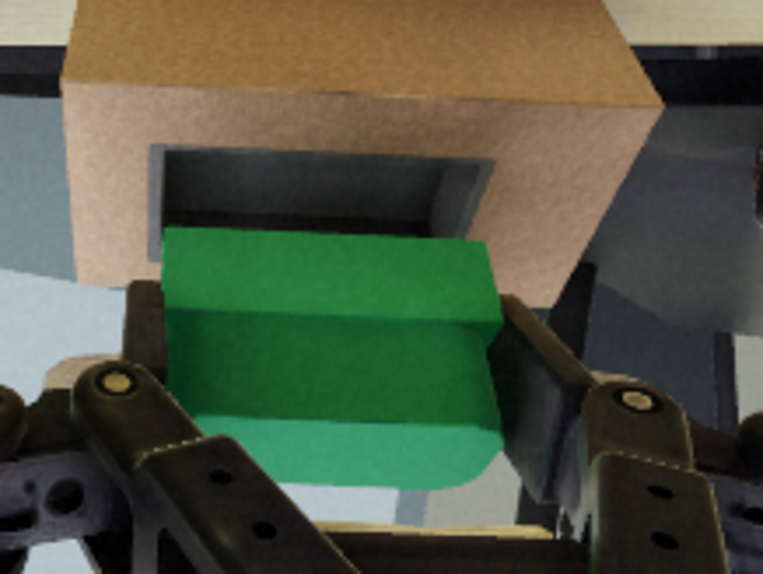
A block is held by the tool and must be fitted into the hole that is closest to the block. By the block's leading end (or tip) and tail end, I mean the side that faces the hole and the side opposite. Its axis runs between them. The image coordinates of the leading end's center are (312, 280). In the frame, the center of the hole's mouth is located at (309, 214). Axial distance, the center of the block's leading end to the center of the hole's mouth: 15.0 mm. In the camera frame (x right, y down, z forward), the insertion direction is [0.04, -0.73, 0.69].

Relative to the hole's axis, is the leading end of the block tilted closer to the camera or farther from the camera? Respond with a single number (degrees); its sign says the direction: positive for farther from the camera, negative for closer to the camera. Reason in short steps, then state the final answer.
If it were straight, the block would be seen about 49° from end-on
It's seen about 55° from end-on
Its tail end leans 55 - 49 = 6° farther from the camera, so its leading end points closer to the camera
Final answer: -6
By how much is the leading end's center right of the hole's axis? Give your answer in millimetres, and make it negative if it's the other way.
-0.9
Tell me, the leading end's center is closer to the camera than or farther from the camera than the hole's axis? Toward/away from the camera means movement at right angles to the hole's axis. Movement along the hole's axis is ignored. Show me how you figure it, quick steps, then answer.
Leading end at (312, 280), hole at (309, 214)
Gap along the axis ≈ 15.0 mm
Pushed straight in, it lands at (307, 228)
Its miss has a component of 13.6 px farther from the camera
Scale that way ≈ 3.23 px/mm
Offset = 13.6 / 3.23 = 4.2 mm
Final answer: farther
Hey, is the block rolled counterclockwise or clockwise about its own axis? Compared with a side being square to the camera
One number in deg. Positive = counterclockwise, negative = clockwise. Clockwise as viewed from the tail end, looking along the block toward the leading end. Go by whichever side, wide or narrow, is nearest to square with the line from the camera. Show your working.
Across its leading end, its midline runs from (161, 273) to (462, 286)
Square to the camera, that would run from (164, 291) to (469, 267)
So it's rolled about 12° clockwise
Final answer: -12
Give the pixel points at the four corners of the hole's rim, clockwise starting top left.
(162, 149), (482, 164), (439, 272), (159, 259)
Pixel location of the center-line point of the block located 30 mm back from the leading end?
(323, 411)
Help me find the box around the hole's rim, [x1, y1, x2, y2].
[159, 149, 482, 272]
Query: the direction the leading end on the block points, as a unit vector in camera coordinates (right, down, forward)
[0.03, -0.79, 0.61]
